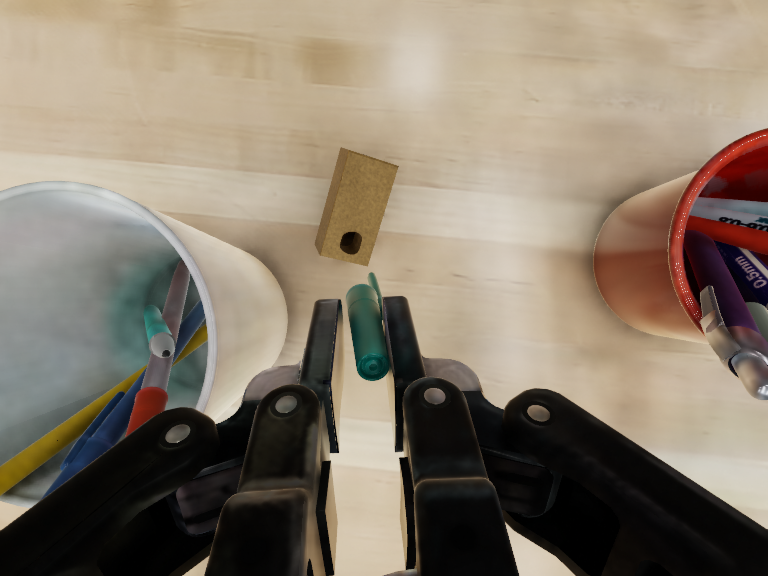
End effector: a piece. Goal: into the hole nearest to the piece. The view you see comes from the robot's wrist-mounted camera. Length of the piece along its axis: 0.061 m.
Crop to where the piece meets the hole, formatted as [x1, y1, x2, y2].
[310, 200, 430, 320]
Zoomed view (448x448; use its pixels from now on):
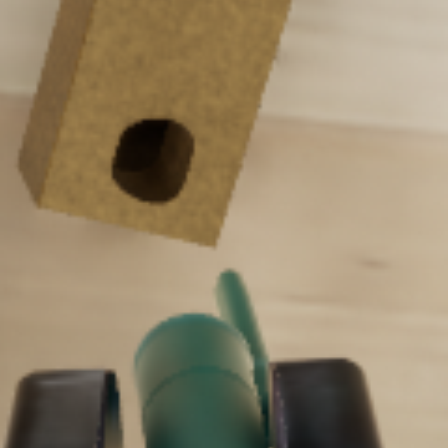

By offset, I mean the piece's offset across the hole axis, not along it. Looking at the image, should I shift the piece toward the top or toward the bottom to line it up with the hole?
Shift it toward the top of the image.

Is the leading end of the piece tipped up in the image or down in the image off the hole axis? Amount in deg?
Up, 2°

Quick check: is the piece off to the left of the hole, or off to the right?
It's off to the right.

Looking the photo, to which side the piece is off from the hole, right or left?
Right

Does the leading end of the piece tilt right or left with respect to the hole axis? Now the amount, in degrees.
Right, 9°
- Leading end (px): (227, 282)
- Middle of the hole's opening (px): (152, 160)
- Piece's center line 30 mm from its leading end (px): (256, 419)
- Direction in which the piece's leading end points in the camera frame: [-0.10, -0.38, 0.92]
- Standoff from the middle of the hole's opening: 32.5 mm
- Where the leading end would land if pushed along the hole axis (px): (160, 190)
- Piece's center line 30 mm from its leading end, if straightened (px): (316, 404)
